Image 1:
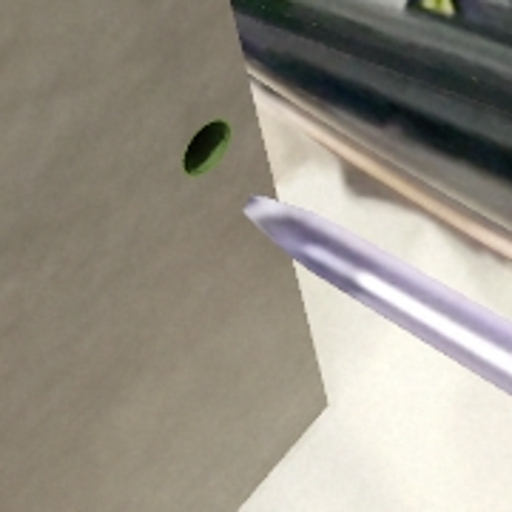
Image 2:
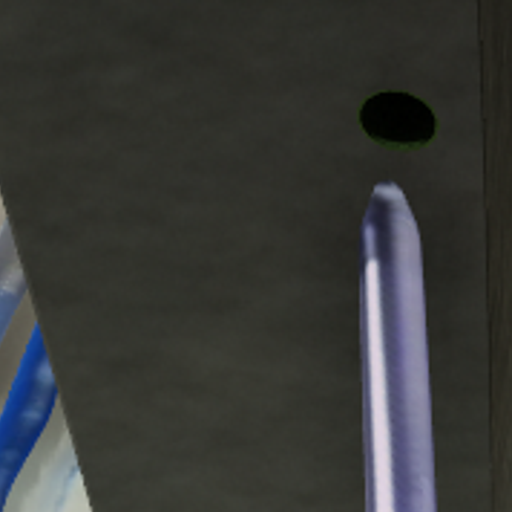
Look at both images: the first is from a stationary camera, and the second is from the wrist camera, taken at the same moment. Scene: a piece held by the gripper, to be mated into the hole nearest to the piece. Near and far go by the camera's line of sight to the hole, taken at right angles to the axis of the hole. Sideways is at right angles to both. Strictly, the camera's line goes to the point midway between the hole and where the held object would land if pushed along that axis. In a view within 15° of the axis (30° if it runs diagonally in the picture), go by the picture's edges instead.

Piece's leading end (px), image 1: (249, 203)
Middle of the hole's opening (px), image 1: (207, 147)
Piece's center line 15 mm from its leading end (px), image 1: (389, 285)
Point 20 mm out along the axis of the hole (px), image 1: (365, 277)
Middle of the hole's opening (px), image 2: (397, 120)
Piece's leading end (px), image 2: (387, 189)
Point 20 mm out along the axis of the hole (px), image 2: (349, 236)
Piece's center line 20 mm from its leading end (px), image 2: (394, 333)
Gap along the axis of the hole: 5.3 mm
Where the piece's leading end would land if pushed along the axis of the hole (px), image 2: (399, 159)
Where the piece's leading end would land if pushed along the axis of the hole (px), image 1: (214, 173)
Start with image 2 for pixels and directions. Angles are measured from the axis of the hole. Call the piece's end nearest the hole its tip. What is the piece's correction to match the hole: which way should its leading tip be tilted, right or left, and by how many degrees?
Right, 14.3 degrees
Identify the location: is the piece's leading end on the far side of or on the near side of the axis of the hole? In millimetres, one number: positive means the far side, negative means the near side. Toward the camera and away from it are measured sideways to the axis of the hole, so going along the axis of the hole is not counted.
+4.4
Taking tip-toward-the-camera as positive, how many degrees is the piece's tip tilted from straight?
2.1 degrees
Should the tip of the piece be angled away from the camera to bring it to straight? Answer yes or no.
yes
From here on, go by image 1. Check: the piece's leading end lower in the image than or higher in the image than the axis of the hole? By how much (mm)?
1.6 mm lower
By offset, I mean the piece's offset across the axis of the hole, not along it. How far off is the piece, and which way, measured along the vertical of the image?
1.6 mm toward the bottom
